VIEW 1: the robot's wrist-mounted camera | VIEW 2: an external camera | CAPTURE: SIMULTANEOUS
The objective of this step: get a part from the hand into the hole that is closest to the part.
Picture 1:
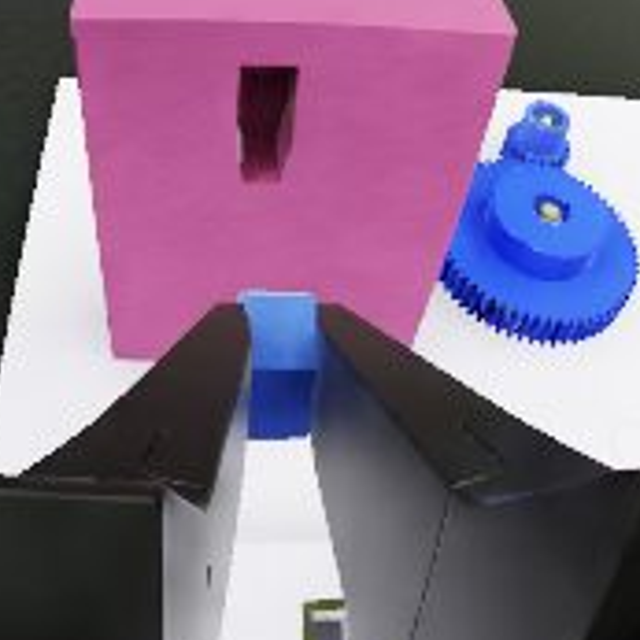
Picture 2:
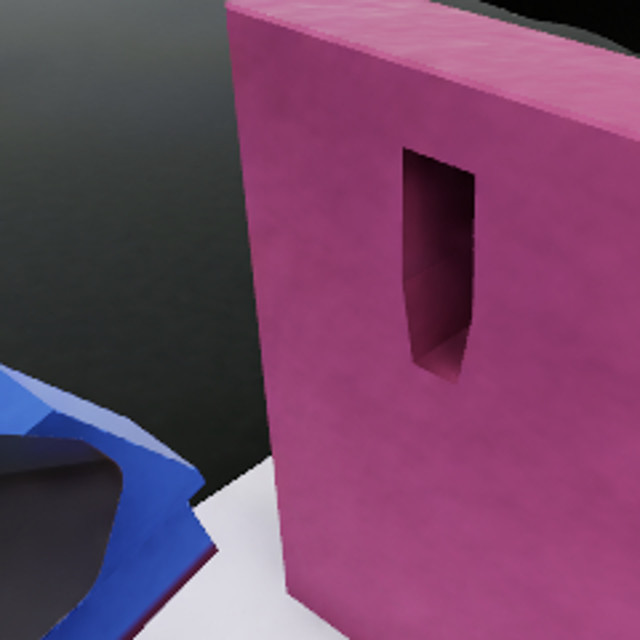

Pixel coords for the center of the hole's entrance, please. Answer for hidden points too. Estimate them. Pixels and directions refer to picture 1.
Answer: (265, 128)
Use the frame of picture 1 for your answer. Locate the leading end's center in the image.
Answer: (271, 288)
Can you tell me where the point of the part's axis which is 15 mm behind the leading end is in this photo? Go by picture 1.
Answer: (273, 389)
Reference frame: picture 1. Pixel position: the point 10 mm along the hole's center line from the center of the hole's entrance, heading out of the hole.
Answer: (267, 167)
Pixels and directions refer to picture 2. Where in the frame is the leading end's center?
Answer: (160, 436)
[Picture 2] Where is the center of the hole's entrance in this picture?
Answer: (437, 275)
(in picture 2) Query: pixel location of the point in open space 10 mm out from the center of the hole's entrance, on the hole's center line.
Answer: (372, 313)
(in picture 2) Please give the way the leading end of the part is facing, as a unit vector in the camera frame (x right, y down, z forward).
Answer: [0.58, -0.63, 0.51]
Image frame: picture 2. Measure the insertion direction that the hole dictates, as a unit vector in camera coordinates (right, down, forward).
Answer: [0.60, -0.41, 0.69]
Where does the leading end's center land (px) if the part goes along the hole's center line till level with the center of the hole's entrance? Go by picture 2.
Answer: (435, 276)
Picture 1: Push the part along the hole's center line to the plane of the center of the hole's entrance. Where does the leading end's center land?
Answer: (264, 128)
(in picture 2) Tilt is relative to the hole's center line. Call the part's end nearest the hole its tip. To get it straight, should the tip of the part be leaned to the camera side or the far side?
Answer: Lean it 10.6° to the far side.
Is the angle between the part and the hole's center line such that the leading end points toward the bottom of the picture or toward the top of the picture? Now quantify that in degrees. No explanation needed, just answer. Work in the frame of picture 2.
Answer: 12.3° up
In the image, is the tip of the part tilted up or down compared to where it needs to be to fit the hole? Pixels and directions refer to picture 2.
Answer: up
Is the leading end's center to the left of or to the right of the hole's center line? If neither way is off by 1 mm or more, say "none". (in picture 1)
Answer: none
